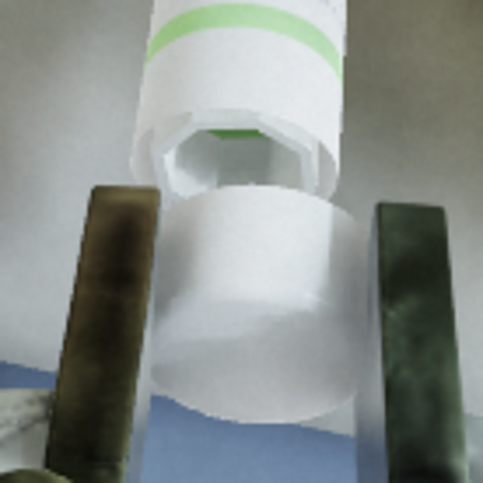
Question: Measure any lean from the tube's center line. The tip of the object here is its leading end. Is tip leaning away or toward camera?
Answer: away
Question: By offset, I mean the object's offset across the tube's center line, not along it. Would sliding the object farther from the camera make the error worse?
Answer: No
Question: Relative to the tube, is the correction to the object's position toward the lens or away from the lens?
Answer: Away from the lens
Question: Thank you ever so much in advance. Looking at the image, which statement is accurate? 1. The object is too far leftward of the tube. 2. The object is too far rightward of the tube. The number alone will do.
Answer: 2
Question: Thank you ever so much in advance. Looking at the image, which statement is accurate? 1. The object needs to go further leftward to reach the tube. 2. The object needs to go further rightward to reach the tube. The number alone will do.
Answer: 1
